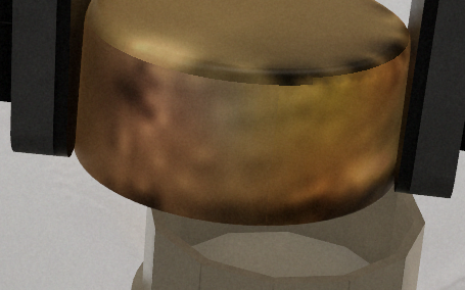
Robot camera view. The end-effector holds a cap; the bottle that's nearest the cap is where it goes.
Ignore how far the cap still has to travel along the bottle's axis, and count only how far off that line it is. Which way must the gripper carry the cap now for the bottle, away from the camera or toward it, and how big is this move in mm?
Toward the camera, 2 mm.

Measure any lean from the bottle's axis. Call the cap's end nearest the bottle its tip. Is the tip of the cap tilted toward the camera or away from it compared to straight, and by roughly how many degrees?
Toward the camera, 5°

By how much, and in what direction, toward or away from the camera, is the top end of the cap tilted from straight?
5° away from the camera

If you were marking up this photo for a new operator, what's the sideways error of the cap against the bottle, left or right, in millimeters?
Left, 7 mm

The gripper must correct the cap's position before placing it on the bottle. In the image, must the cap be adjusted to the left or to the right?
To the right
